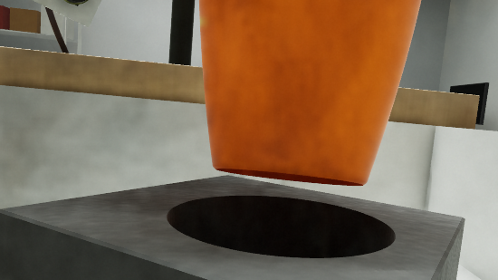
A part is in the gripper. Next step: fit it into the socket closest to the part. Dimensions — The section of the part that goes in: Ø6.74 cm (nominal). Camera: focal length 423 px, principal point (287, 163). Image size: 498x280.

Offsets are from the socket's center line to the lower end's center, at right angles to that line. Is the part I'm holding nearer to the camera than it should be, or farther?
It's farther than it should be.
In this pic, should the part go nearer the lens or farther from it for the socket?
Nearer
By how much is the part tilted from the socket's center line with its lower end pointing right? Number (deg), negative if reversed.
-0.7
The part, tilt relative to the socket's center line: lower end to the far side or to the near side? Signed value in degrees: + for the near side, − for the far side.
11.3
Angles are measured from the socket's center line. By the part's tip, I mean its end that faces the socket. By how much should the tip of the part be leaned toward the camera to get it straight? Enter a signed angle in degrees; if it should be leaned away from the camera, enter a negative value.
-11.3°
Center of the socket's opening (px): (281, 219)
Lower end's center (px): (289, 178)
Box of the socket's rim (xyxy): [167, 195, 395, 258]
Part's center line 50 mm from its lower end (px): (304, 31)
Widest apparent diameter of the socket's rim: 229 px
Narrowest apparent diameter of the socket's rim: 59 px
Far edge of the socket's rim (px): (284, 197)
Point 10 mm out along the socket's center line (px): (284, 189)
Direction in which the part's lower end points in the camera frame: [-0.10, 0.99, -0.08]
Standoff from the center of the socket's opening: 13.3 mm
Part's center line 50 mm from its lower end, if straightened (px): (303, 22)
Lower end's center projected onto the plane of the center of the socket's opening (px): (285, 217)
